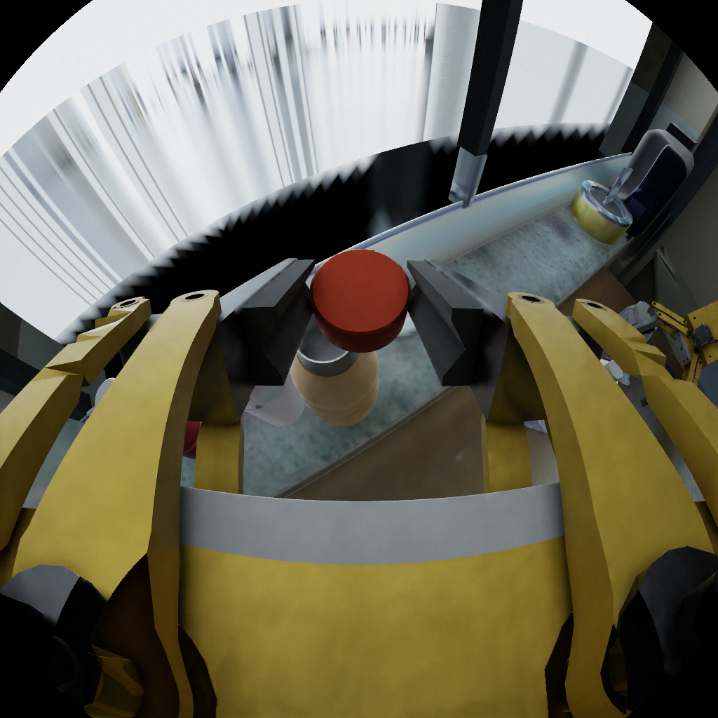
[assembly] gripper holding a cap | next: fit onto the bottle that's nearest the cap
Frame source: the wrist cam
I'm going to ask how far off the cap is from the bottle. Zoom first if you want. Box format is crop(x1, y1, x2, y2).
crop(220, 220, 480, 480)
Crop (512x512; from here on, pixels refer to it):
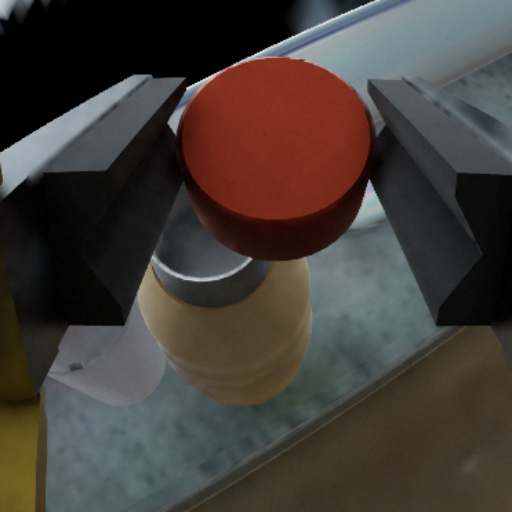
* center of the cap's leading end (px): (277, 177)
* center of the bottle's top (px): (205, 222)
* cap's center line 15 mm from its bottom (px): (276, 144)
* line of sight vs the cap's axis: 26°
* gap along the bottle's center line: 27.8 mm
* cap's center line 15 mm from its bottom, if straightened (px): (275, 139)
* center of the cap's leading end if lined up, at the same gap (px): (189, 168)
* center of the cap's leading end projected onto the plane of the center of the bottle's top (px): (279, 231)

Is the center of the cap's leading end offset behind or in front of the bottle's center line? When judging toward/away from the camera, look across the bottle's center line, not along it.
in front

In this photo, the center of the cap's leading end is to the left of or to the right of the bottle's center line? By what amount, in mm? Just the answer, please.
right, 19.2 mm

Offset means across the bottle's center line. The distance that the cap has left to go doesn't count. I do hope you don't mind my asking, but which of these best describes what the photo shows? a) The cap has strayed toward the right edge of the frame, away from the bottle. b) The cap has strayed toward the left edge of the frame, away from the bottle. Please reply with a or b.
a

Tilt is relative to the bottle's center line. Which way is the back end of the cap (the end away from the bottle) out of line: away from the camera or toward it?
Toward it

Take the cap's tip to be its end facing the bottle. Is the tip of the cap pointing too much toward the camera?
No
